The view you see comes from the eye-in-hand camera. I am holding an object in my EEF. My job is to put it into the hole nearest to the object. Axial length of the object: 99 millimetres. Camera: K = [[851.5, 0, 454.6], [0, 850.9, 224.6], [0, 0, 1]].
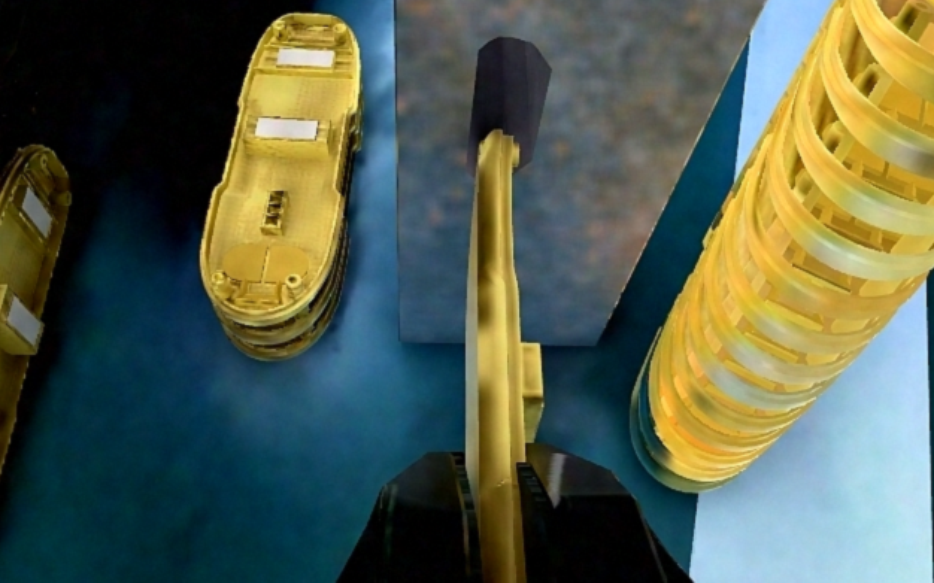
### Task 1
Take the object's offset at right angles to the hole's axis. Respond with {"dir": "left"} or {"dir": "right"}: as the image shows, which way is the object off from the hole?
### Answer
{"dir": "left"}
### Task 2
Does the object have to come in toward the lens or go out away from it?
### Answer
in
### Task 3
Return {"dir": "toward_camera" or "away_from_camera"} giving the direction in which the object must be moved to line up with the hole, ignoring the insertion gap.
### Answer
{"dir": "toward_camera"}
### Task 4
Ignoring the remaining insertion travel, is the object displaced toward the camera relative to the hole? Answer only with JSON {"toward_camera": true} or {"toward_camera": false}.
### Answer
{"toward_camera": false}
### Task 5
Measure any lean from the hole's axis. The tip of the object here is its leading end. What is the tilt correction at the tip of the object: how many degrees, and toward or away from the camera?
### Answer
8° toward the camera
